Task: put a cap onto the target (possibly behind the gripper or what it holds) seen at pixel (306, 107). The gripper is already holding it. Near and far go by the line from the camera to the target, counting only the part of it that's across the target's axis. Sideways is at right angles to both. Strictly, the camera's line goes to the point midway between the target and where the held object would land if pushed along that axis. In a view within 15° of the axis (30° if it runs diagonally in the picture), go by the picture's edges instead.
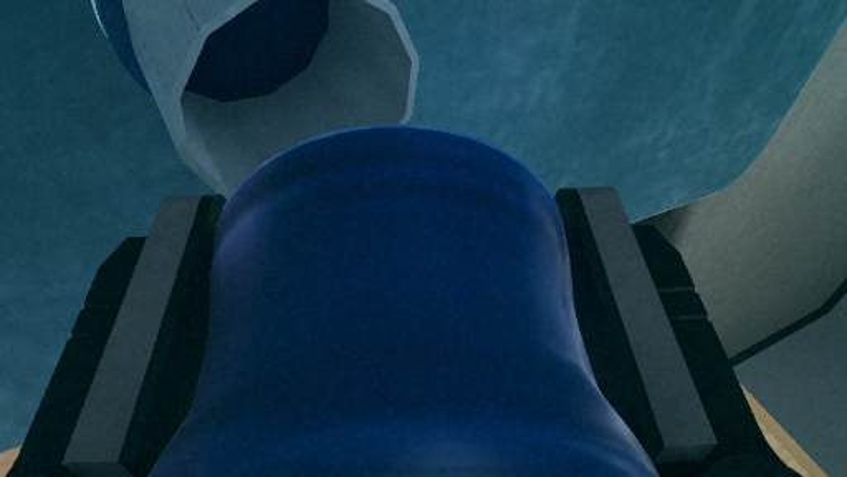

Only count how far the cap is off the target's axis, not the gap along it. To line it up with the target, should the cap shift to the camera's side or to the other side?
the camera's side

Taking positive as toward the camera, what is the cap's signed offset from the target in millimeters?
-7.4 mm

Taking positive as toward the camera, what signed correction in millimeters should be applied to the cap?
+7.4 mm

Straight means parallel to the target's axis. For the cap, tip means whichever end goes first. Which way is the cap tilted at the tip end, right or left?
Right

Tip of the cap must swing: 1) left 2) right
1

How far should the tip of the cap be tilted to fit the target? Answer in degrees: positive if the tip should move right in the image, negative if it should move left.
-24°
